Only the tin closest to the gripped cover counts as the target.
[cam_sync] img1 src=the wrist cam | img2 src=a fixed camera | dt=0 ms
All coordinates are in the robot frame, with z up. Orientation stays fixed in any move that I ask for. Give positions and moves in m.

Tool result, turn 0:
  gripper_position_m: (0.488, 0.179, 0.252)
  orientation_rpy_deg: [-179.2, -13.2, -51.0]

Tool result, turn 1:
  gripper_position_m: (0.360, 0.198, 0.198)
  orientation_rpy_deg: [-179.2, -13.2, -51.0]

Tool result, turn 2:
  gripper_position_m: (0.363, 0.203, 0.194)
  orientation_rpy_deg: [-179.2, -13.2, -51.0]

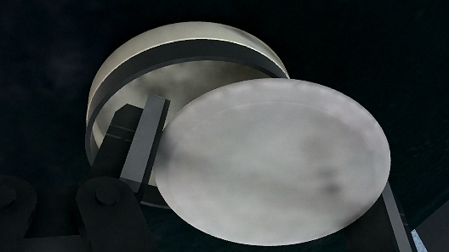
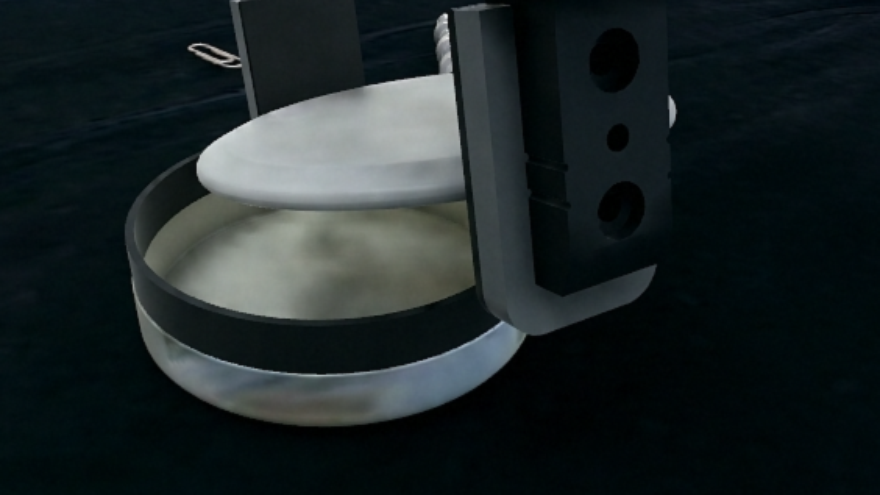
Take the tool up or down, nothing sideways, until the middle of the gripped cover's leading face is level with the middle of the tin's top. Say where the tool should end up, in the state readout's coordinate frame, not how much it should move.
(0.363, 0.203, 0.176)
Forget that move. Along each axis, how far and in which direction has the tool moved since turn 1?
(0.003, 0.005, -0.004)
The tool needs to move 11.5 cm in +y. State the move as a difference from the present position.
(0.000, 0.115, 0.000)
